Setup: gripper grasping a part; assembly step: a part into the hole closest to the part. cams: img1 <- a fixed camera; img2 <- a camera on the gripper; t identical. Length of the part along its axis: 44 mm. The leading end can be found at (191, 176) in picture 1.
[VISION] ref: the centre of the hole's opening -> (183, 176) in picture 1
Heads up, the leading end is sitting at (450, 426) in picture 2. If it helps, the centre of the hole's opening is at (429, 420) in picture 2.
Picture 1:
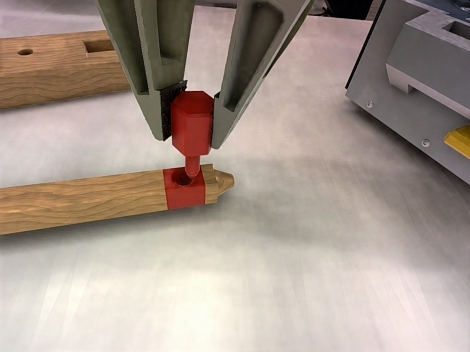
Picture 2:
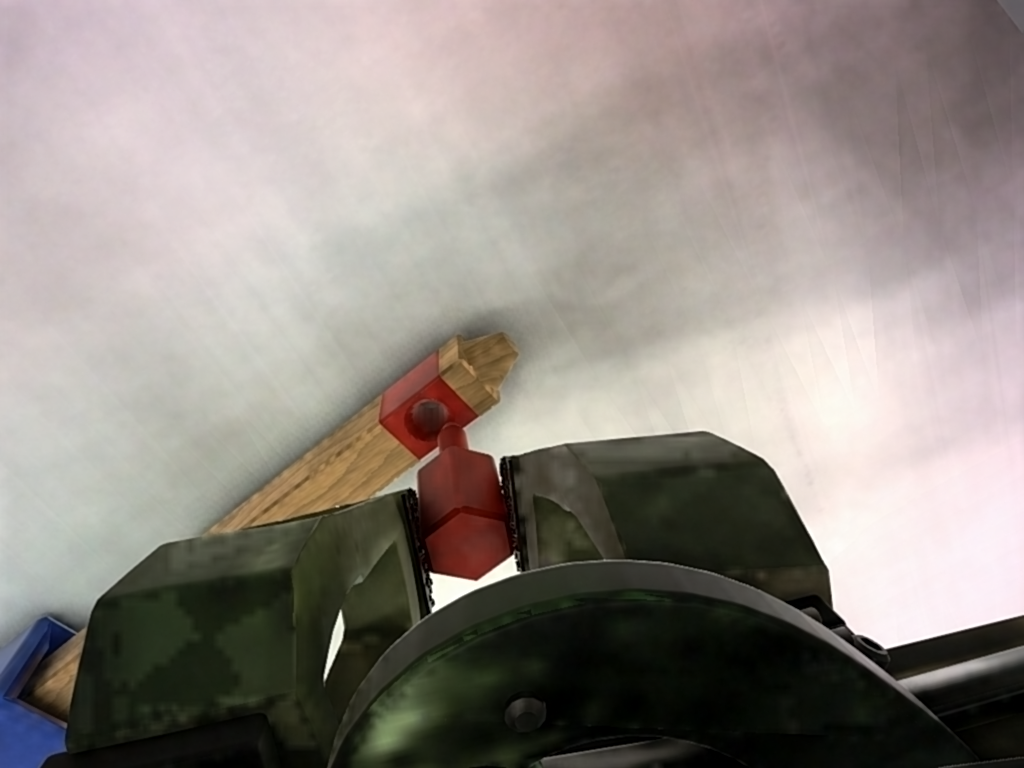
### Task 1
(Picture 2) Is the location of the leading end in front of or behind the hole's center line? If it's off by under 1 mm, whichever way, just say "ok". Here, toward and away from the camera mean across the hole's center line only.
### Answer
ok
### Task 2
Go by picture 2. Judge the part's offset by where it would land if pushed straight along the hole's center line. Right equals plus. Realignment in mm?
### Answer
-5.1 mm
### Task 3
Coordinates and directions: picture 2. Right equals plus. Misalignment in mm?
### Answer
5.1 mm
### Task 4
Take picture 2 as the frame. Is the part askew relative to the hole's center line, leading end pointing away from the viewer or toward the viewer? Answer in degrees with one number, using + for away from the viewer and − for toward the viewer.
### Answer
0
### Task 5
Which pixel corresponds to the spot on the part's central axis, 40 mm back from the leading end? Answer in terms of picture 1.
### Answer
(194, 110)
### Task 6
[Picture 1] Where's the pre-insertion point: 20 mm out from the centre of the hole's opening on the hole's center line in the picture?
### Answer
(181, 147)
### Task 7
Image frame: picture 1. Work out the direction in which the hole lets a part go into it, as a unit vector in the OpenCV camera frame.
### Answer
[-0.09, 0.68, 0.73]
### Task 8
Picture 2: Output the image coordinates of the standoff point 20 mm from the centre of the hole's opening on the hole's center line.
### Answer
(428, 465)
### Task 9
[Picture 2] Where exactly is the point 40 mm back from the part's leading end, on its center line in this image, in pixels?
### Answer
(466, 534)
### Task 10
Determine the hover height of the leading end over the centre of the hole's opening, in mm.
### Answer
3.3 mm
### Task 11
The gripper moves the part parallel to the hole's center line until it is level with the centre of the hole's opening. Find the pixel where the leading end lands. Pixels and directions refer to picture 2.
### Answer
(450, 420)
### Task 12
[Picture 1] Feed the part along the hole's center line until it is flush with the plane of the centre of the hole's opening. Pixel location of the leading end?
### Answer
(192, 180)
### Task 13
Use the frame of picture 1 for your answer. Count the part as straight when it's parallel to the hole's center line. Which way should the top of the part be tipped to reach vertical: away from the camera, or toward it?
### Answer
away
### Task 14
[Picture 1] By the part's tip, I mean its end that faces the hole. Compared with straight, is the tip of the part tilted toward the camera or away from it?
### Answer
The tip is tilted 2° away from the camera.
